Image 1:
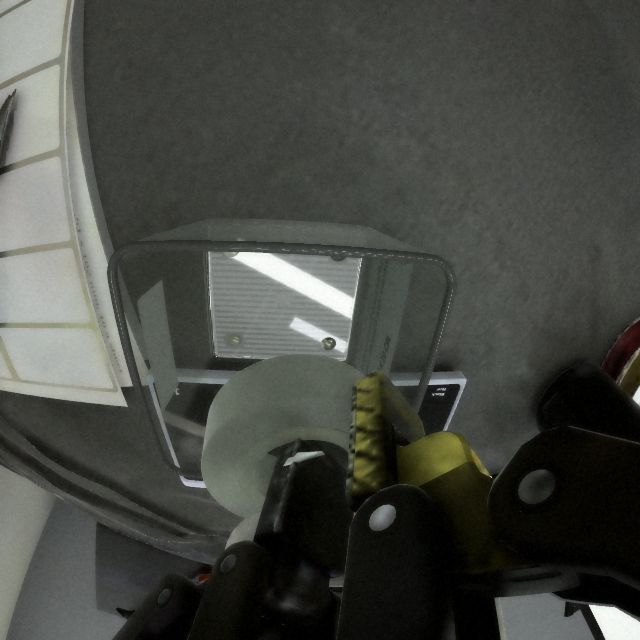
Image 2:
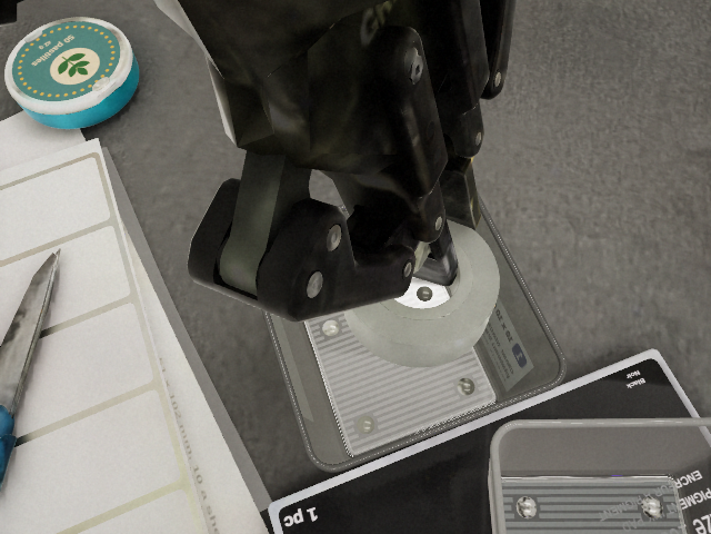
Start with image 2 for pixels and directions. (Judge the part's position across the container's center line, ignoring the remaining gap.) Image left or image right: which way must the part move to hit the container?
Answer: Image left

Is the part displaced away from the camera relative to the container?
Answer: No

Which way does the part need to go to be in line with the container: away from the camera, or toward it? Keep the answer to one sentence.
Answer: It needs to go away from the camera.

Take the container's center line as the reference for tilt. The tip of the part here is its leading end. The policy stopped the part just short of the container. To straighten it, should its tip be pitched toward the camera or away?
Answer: Its tip should be pitched away from the camera.

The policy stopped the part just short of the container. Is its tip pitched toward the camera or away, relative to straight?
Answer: Its tip is pitched toward the camera.

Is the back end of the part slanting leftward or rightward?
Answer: It slants rightward.

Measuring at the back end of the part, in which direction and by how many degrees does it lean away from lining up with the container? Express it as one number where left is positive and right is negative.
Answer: -3°
